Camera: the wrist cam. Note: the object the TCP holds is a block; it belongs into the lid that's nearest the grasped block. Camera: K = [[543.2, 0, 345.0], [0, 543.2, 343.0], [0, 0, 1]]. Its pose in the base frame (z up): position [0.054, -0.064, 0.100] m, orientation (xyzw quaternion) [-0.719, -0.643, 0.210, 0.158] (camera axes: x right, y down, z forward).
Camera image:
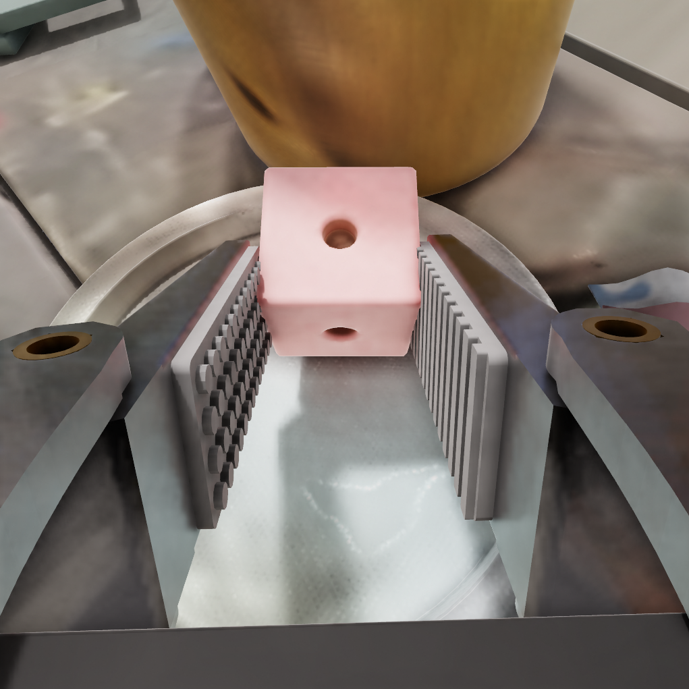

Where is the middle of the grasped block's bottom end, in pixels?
(341, 297)
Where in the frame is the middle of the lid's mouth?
(284, 385)
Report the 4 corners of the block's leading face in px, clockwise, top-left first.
(281, 242), (402, 242), (406, 357), (276, 357)
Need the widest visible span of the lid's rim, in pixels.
514
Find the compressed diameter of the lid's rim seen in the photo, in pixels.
457
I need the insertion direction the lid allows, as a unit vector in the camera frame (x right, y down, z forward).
[0.10, 0.50, 0.86]
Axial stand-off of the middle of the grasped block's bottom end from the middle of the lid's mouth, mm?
5.4 mm
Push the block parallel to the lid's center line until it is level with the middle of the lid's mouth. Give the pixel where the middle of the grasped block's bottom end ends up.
(344, 310)
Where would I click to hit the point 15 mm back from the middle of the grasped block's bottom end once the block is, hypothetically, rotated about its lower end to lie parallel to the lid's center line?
(334, 257)
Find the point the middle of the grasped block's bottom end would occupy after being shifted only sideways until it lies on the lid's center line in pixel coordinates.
(279, 374)
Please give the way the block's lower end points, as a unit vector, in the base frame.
[-0.18, -0.07, -0.98]
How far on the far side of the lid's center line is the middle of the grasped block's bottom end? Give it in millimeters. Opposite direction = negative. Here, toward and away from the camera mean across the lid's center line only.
15.0
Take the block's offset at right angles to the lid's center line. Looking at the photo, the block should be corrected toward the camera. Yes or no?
Yes
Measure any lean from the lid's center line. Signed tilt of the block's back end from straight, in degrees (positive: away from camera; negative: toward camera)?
-11°
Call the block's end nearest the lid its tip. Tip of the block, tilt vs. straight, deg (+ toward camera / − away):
-11°
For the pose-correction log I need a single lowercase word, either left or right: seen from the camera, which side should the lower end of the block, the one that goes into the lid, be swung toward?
right
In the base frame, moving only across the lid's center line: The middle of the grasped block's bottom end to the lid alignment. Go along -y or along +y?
-y
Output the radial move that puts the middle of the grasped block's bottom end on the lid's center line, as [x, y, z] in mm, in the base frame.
[18.3, -15.3, 0.0]
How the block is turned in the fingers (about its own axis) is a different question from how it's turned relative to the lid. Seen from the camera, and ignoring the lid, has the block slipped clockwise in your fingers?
Yes
